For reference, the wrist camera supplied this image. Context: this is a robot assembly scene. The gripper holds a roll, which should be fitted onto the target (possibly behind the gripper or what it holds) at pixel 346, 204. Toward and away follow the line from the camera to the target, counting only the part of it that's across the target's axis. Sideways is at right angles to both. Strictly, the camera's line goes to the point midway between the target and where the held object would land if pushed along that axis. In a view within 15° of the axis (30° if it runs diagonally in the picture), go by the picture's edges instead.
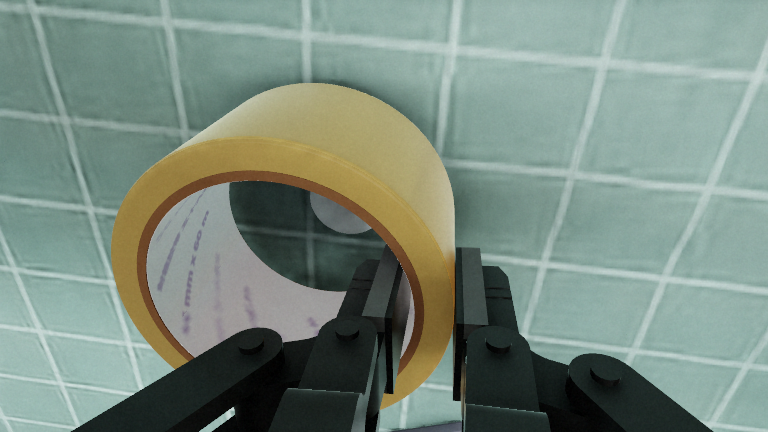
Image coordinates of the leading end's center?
(325, 211)
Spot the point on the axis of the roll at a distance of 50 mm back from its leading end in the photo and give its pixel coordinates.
(282, 295)
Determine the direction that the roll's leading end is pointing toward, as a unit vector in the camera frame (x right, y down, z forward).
[0.13, -0.48, 0.87]
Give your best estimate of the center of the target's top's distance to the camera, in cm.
17.5 cm
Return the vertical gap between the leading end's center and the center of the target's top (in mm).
2.4 mm
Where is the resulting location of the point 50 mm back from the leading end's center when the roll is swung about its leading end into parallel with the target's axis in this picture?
(285, 297)
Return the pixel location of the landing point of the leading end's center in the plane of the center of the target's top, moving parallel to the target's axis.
(326, 208)
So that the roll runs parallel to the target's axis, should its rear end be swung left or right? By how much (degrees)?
right, 1 deg
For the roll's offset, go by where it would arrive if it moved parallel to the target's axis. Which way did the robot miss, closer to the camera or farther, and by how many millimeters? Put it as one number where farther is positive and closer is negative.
+5.0 mm
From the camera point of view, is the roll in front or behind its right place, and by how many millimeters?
Behind, 5.0 mm
